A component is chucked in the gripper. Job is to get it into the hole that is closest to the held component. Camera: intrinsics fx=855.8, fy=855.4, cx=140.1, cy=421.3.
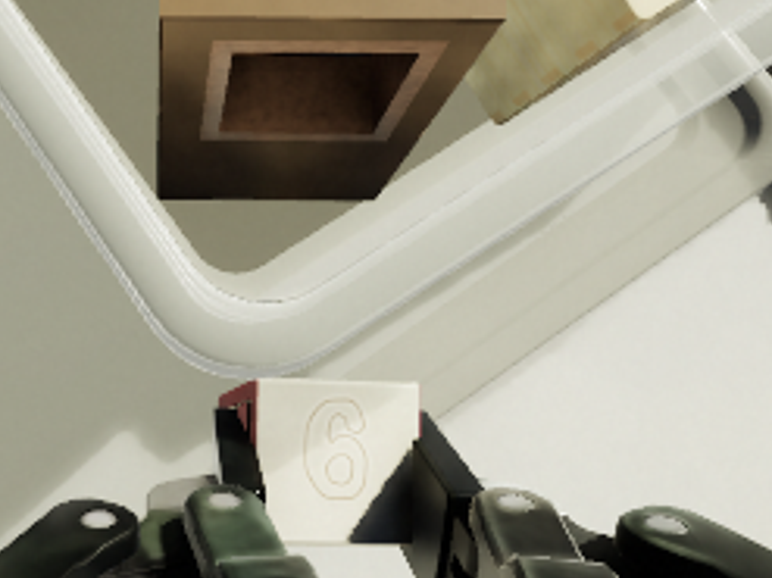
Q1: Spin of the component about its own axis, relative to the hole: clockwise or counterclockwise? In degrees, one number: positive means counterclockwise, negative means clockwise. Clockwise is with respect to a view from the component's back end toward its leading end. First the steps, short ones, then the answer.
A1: Across its leading end, its midline runs from [235, 386] to [385, 392]
Matched to the hole, that would run from [233, 388] to [389, 390]
So it's rolled about 9° clockwise
Answer: -9
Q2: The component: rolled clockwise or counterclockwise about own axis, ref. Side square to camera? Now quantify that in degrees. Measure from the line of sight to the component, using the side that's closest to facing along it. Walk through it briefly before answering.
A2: Across its leading end, its midline runs from [235, 386] to [385, 392]
Square to the camera, that would run from [233, 390] to [391, 388]
So it's rolled about 19° clockwise
Answer: clockwise, 19°
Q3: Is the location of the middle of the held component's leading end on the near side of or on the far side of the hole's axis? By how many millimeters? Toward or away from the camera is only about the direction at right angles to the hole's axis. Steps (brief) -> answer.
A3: Leading end at [311, 389], hole at [309, 96]
Gap along the axis ≈ 59.0 mm
Pushed straight in, it lands at [309, 101]
Its miss has a component of 4.7 px to the far side
Scale that way ≈ 2.33 px/mm
Offset = 4.7 / 2.33 = 2.0 mm
Answer: far side, 2.0 mm
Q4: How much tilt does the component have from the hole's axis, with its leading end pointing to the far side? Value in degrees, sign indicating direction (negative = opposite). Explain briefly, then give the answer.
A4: If it were straight, the component would be seen about 82° from end-on
It's seen about 83° from end-on
Its back end leans 83 - 82 = 1° to the far side, so its leading end points to the near side
Answer: -1
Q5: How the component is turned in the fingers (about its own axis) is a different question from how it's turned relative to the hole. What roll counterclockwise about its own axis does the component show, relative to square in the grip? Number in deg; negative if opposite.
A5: -9
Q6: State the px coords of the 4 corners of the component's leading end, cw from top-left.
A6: [218, 395], [256, 376], [420, 382], [355, 400]
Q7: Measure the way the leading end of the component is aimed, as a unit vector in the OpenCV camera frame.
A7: [0.02, -1.00, 0.09]
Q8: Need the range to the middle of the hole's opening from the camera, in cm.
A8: 18.7 cm
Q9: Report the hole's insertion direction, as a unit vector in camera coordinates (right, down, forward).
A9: [0.02, -0.99, 0.10]
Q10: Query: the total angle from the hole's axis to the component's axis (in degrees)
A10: 1°
